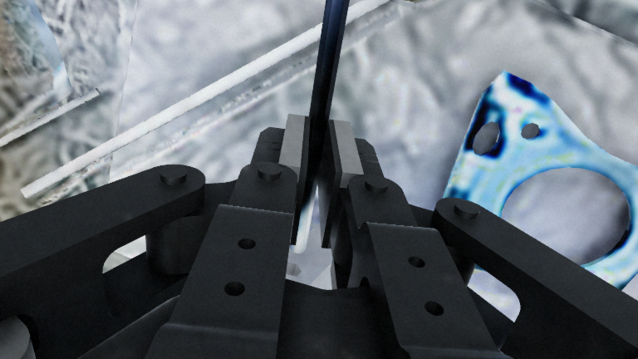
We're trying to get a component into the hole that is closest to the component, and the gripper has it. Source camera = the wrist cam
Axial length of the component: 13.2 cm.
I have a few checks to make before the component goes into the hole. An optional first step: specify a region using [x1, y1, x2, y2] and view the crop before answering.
[210, 180, 350, 320]
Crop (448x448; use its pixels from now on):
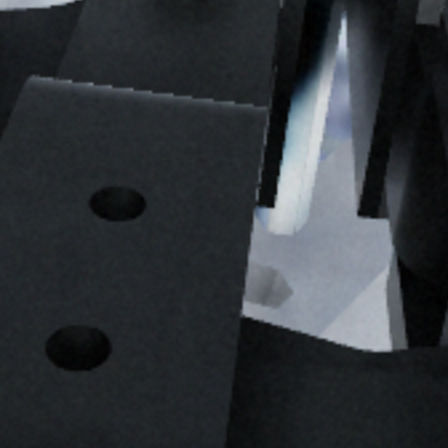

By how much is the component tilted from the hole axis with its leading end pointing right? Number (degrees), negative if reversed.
9

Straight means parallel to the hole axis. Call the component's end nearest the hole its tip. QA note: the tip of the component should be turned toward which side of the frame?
Left

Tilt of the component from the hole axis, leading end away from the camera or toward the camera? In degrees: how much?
Away, 5°

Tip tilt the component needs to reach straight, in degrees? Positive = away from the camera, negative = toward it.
-5°

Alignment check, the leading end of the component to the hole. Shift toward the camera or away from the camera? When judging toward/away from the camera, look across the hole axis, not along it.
Toward

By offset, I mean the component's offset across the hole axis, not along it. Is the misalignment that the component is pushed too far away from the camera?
Yes
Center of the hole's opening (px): (261, 284)
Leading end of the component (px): (281, 218)
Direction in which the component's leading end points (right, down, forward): [-0.15, 0.83, 0.55]
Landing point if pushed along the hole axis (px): (267, 254)
